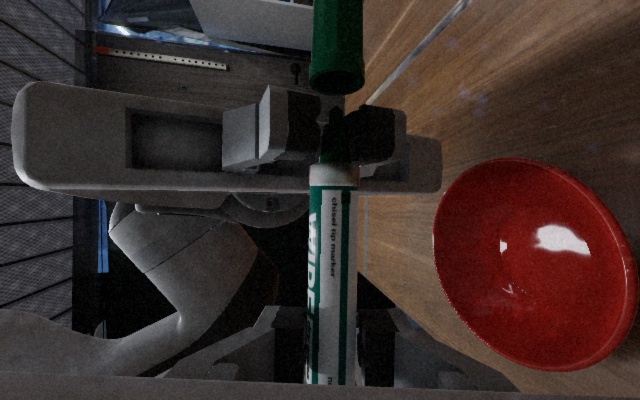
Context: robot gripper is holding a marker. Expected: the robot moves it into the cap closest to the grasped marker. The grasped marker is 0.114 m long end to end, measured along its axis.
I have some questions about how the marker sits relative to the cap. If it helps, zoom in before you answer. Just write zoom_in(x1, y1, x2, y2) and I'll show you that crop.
zoom_in(270, 40, 430, 200)
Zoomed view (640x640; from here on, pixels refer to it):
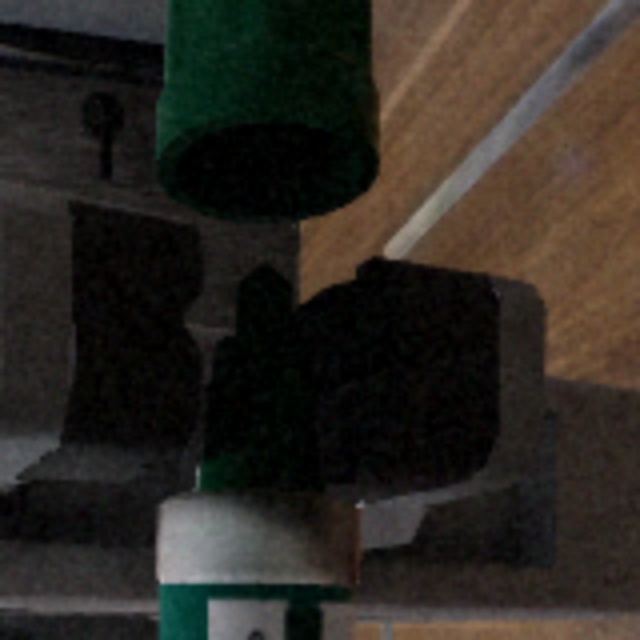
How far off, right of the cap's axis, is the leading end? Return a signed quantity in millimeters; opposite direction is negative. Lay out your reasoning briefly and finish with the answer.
Leading end at [264, 261], cap at [267, 173]
Gap along the axis ≈ 5.7 mm
Pushed straight in, it lands at [265, 193]
Its miss has a component of 1.4 px left
Scale that way ≈ 12.31 px/mm
Offset = 1.4 / 12.31 = 0.1 mm
Answer: -0.1
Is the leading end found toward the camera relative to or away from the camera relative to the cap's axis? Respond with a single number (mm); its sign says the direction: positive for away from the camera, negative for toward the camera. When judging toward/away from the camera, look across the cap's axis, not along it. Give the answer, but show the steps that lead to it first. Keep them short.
Leading end at [264, 261], cap at [267, 173]
Gap along the axis ≈ 5.7 mm
Pushed straight in, it lands at [265, 193]
Its miss has a component of 19.8 px away from the camera
Scale that way ≈ 6.03 px/mm
Offset = 19.8 / 6.03 = 3.3 mm
Answer: +3.3
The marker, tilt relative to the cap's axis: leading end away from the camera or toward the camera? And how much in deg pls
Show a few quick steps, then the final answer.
Leading end at [264, 261]
20 mm back along its center line: [259, 502]
If it were straight, that would be at [261, 501]
The difference has a component of 1.3 px away from the camera
At about 1.94 px/mm, that's 1.3 / 1.94 = 0.7 mm
Its rear end leans asin(0.7 / 20) = 2° that way, so its leading end points toward the camera
Answer: toward, 2°
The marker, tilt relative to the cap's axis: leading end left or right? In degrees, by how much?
right, 1°
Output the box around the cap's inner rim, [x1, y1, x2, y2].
[173, 122, 361, 216]
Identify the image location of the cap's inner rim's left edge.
[173, 175]
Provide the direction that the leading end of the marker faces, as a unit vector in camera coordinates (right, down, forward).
[0.02, -1.00, -0.02]
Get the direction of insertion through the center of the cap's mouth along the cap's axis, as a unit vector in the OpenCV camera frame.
[0.01, -1.00, 0.02]
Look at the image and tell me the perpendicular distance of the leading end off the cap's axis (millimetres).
3.3 mm
